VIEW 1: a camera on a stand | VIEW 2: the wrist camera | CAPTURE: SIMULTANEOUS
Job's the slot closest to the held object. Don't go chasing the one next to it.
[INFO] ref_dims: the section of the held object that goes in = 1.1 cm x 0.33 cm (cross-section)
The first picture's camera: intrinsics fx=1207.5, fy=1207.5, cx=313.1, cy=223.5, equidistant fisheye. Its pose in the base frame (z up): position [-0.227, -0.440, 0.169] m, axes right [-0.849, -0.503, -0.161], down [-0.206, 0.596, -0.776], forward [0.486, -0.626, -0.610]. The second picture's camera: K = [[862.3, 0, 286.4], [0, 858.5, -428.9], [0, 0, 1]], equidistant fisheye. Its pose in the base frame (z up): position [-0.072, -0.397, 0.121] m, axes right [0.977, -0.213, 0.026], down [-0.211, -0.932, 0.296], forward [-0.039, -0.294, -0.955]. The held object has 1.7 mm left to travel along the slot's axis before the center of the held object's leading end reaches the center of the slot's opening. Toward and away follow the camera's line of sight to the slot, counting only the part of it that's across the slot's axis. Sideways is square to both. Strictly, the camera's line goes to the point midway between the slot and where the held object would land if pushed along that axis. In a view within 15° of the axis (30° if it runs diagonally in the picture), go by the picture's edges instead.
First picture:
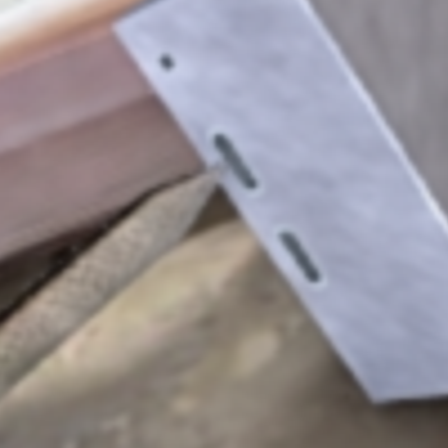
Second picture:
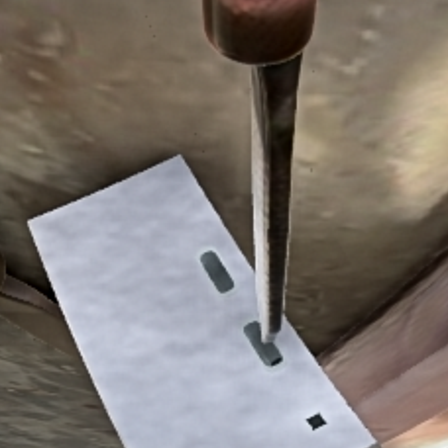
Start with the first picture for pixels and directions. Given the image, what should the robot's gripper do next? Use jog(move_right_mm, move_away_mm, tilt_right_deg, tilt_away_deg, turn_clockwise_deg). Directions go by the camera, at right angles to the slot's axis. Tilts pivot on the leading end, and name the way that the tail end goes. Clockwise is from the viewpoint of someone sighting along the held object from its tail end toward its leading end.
jog(1.1, -1.1, 6, -14, -15)
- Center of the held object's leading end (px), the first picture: (222, 166)
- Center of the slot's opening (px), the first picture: (235, 162)
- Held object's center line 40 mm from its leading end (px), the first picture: (47, 313)
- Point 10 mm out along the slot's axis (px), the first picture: (202, 196)
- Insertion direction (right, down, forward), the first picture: [0.50, -0.60, 0.63]
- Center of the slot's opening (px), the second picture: (262, 343)
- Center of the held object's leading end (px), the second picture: (268, 340)
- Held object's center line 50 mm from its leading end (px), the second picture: (274, 202)
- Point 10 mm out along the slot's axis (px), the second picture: (250, 327)
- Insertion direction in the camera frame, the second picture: [0.21, 0.93, 0.29]
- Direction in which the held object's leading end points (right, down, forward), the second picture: [-0.03, 0.98, 0.19]
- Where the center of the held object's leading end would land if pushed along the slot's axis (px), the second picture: (270, 343)
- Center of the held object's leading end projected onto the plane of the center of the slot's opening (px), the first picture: (227, 160)
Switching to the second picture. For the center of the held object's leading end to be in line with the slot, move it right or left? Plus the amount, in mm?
Left, 1.4 mm
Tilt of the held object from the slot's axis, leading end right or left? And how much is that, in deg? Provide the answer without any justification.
Left, 15°
